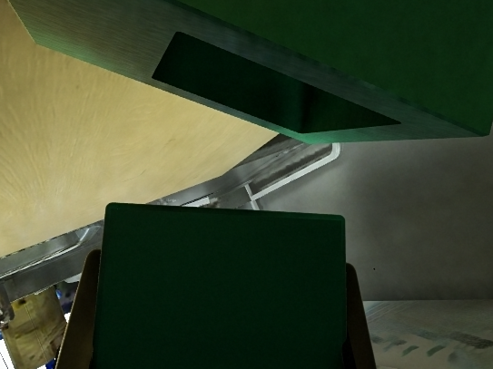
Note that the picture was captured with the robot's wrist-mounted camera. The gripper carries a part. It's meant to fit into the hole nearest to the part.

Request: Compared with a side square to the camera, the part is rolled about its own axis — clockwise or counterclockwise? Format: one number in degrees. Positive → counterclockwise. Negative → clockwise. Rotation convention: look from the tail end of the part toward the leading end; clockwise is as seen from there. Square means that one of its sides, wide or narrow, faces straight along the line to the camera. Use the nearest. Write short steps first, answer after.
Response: Across its leading end, its midline runs from (121, 209) to (312, 219)
Square to the camera, that would run from (122, 209) to (314, 219)
So it's rolled about 5° clockwise
So: -5
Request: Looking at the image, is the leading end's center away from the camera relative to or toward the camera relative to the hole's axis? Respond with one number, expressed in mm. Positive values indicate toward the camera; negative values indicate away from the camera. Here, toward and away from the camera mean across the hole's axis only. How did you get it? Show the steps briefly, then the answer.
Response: Leading end at (219, 214), hole at (256, 97)
Gap along the axis ≈ 32.0 mm
Pushed straight in, it lands at (254, 101)
Its miss has a component of 4.6 px away from the camera
Scale that way ≈ 0.84 px/mm
Offset = 4.6 / 0.84 = 5.5 mm
So: -5.5
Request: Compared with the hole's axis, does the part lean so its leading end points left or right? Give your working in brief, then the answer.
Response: Leading end at (219, 214)
30 mm back along its center line: (213, 335)
If it were straight, that would be at (184, 326)
The difference has a component of 29.4 px right
At about 3.93 px/mm, that's 29.4 / 3.93 = 7.5 mm
Its tail end leans asin(7.5 / 30) = 14° that way, so its leading end points left
So: left
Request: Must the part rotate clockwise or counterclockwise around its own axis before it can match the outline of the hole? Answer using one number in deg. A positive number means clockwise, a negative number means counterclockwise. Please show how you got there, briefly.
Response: Across its leading end, its midline runs from (121, 209) to (312, 219)
Matched to the hole, that would run from (120, 207) to (305, 220)
So it's rolled about 11° counterclockwise
So: +11
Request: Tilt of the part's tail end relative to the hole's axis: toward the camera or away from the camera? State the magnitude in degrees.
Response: toward, 7°
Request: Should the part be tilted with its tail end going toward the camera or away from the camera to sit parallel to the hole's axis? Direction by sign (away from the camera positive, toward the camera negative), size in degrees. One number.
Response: +7
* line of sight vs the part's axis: 87°
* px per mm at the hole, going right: 3.9
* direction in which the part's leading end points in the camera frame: [0.05, -0.98, 0.20]
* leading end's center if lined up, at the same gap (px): (219, 215)
